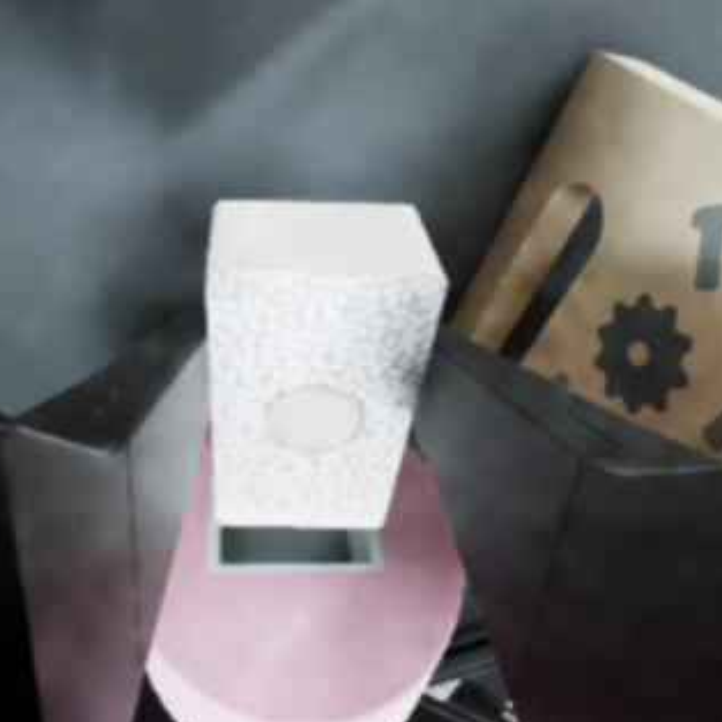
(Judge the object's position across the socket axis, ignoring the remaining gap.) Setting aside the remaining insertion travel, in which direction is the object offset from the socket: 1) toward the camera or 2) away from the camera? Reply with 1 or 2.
1
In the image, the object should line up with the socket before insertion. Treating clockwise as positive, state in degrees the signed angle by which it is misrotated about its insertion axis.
+2°
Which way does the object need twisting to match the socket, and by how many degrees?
Counterclockwise, 2°
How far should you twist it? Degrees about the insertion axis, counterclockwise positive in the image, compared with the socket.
+2
